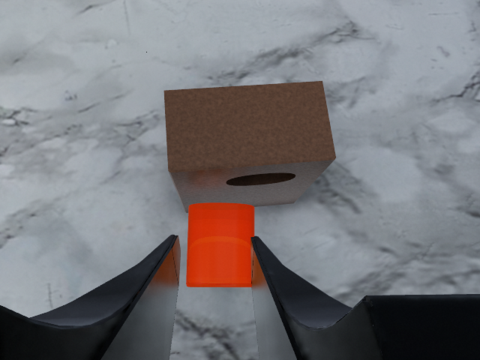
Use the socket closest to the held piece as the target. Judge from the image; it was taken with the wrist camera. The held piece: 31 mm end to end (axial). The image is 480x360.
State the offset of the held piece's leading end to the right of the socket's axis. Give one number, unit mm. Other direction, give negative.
-17

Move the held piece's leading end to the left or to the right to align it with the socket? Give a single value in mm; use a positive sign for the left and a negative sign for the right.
-17

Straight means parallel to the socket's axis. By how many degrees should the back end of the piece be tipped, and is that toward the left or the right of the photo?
6°, toward the right.

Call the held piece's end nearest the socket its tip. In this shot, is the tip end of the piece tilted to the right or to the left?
It's tilted to the right.

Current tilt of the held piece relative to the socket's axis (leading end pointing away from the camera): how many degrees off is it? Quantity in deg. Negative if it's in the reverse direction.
1

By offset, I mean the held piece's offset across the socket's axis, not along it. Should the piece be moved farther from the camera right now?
No

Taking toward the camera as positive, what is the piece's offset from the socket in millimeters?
-3 mm

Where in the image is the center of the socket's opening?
(260, 179)

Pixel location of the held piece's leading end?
(221, 206)

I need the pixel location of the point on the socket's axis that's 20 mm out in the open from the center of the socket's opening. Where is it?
(266, 229)

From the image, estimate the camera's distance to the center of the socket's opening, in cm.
15.1 cm

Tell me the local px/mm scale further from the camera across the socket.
0.7

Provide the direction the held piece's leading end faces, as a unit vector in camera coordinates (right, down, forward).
[0.01, -0.96, 0.27]

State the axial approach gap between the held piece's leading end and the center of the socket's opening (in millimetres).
8 mm

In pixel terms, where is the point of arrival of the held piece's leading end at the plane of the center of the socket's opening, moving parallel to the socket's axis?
(219, 185)
